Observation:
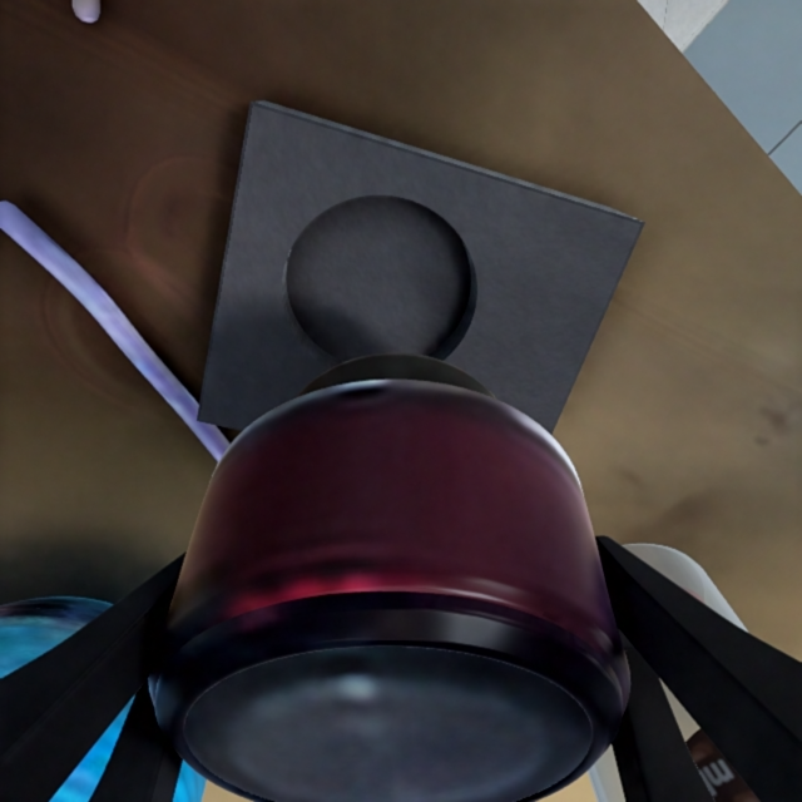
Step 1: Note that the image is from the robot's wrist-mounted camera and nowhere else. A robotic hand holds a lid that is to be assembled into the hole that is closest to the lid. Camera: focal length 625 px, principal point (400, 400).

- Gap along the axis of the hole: 38.1 mm
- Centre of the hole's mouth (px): (380, 295)

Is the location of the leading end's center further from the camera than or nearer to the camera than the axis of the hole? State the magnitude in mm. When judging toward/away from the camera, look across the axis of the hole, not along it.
20.5 mm further

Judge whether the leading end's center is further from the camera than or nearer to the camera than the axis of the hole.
Further

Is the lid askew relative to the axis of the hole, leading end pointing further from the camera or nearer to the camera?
Nearer

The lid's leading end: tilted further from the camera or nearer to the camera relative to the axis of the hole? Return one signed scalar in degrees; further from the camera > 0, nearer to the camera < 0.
-13
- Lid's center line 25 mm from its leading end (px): (395, 523)
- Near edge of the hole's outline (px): (369, 193)

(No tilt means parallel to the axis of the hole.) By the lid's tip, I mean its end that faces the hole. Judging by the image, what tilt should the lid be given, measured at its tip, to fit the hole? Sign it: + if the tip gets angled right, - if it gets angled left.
-5°
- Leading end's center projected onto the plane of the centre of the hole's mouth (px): (390, 367)
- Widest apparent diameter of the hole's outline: 195 px
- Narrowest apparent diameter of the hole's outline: 187 px
